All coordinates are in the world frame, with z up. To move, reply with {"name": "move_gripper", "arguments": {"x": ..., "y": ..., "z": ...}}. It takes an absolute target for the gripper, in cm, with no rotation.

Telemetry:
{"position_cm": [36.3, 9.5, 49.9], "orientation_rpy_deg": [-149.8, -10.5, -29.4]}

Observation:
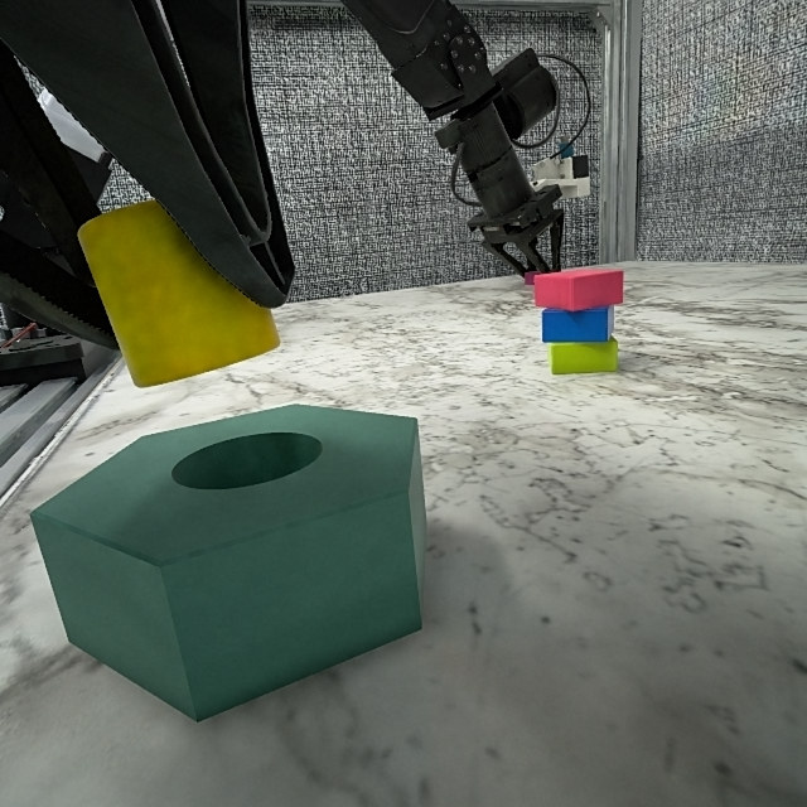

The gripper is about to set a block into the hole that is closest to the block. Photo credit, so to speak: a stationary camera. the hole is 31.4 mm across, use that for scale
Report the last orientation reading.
[-149.8, -10.5, -29.4]
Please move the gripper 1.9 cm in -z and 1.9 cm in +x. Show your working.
Now at [36.3, 9.5, 49.9]
Move by [1.9, 0.0, -1.9]
x: 36.3 + 1.9 = 38.2
y: 9.5 + 0.0 = 9.5
z: 49.9 - 1.9 = 48.0
So: {"name": "move_gripper", "arguments": {"x": 38.2, "y": 9.5, "z": 48.0}}
